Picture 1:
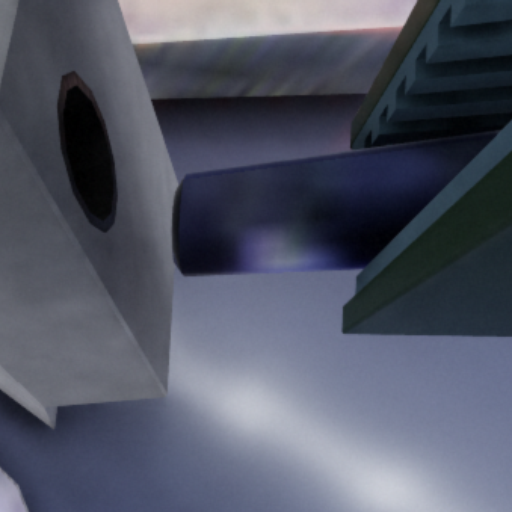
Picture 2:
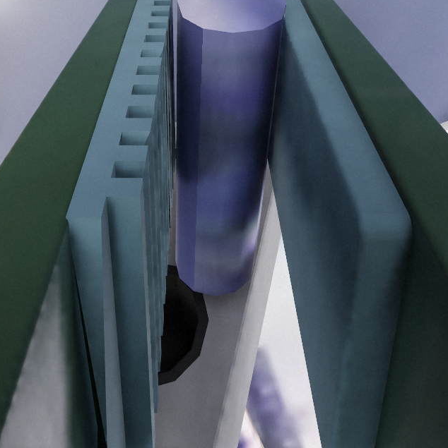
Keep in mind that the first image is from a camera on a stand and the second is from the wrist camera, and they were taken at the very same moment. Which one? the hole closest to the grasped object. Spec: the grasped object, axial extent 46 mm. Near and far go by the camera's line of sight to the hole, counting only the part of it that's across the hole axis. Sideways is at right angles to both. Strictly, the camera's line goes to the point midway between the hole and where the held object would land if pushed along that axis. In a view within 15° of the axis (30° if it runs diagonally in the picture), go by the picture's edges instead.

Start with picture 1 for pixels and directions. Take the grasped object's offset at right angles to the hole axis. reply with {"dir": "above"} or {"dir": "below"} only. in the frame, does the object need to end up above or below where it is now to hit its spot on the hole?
{"dir": "above"}
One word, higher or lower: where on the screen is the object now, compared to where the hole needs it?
lower
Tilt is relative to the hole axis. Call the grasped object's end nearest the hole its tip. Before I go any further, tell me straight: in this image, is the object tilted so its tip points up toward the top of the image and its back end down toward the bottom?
Yes
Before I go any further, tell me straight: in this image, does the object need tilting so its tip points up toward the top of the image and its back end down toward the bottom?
No
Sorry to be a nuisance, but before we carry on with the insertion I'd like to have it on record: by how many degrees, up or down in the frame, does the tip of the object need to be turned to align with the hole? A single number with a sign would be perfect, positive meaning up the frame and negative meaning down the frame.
-9°
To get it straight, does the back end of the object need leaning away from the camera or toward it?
Toward the camera
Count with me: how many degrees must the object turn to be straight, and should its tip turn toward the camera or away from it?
4 degrees, away from the camera.
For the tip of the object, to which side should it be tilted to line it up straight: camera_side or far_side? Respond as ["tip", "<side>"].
["tip", "far_side"]
